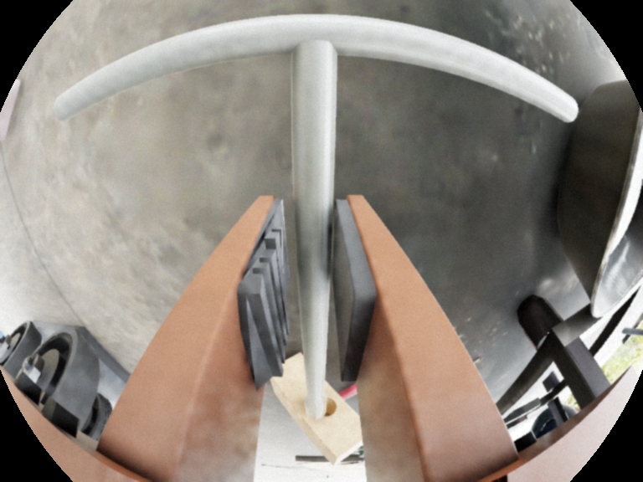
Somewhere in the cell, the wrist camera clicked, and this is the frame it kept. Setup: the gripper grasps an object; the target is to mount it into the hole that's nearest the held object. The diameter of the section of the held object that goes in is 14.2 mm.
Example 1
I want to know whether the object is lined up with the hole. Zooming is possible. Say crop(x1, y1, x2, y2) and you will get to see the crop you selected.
crop(260, 360, 360, 460)
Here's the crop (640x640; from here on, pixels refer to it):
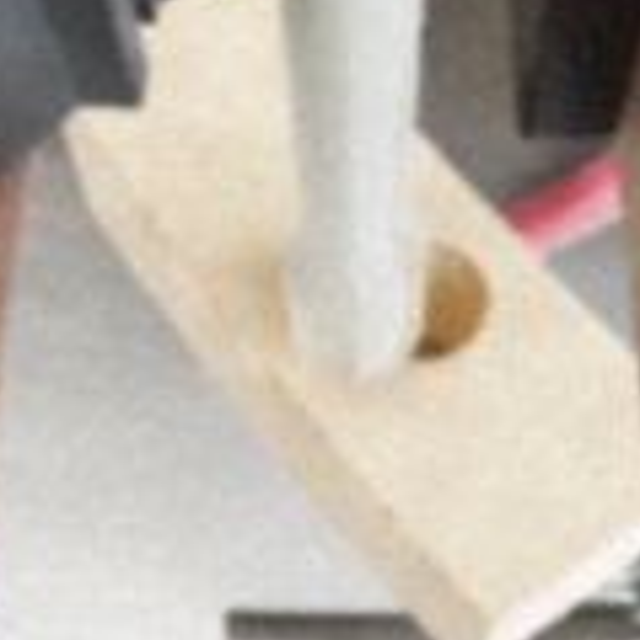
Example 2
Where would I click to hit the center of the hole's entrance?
(416, 298)
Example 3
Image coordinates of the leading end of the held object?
(356, 323)
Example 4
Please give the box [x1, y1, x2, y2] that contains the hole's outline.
[344, 237, 489, 361]
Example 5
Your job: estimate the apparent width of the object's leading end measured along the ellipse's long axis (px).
130 px
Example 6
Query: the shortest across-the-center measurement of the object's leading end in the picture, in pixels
111 px
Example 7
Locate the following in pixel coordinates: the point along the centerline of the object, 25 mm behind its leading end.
(354, 250)
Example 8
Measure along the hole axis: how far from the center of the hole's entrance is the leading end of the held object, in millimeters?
4.7 mm
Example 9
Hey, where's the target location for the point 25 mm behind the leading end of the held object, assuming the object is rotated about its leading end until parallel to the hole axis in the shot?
(353, 242)
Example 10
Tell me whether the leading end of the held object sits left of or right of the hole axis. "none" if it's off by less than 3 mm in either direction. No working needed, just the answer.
left
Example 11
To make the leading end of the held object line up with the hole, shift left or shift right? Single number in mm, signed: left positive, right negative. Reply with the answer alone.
-6.8
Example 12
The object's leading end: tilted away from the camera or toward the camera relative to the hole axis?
away
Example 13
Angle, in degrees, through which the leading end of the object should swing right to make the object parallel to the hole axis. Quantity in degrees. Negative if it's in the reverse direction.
0.4
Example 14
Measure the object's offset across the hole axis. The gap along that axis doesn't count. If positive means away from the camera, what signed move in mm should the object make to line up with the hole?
+5.0 mm
